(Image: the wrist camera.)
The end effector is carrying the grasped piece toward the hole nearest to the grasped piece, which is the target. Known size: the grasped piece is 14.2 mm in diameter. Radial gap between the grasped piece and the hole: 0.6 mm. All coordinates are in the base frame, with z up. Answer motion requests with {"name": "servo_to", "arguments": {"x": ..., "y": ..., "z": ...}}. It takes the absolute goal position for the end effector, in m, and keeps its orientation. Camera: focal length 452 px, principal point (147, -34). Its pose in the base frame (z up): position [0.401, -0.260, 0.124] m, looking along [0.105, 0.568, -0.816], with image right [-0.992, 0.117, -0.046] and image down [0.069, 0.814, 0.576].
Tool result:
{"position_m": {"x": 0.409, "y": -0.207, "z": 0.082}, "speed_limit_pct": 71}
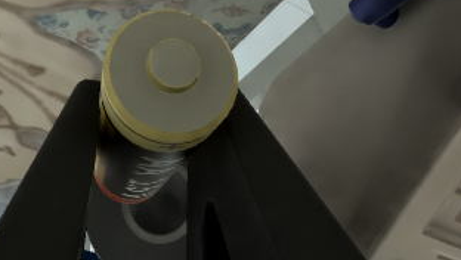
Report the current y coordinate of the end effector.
-0.207 m
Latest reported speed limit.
71%
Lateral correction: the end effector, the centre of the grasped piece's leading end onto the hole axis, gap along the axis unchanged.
{"name": "servo_to", "arguments": {"x": 0.404, "y": -0.206, "z": 0.082}}
